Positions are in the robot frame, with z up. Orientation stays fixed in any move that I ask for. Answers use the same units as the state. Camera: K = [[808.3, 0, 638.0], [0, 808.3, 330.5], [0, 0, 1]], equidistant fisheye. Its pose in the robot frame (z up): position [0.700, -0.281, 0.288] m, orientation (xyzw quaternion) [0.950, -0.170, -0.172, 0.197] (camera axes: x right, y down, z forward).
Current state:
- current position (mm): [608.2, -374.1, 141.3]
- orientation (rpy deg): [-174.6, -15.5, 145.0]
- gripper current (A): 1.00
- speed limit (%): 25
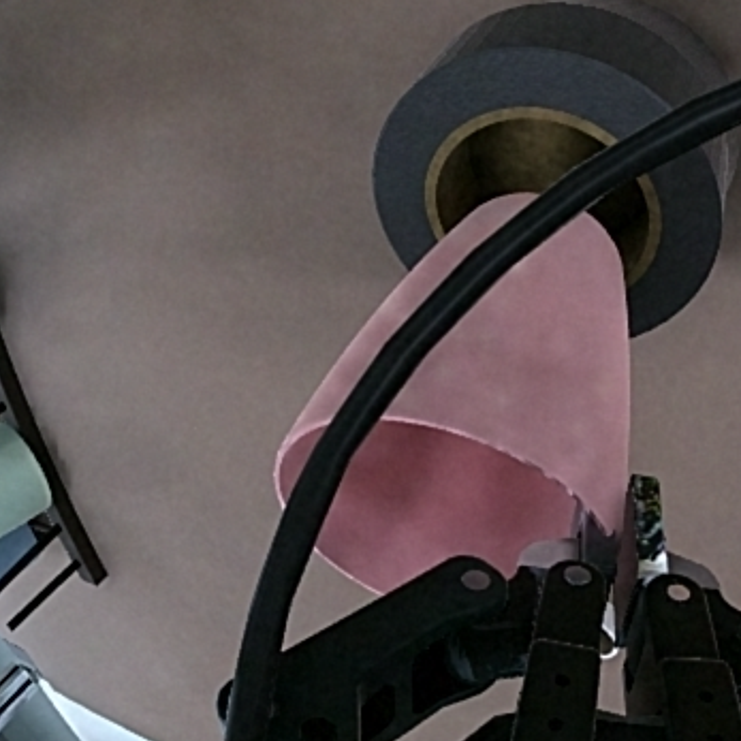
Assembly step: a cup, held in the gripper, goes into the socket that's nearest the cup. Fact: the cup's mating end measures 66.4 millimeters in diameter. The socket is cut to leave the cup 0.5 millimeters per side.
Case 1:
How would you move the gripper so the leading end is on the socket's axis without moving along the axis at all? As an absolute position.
[615.4, -361.5, 145.2]
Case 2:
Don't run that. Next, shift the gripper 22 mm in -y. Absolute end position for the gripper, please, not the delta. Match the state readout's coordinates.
[608.2, -396.1, 141.3]
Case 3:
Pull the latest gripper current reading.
1.00 A
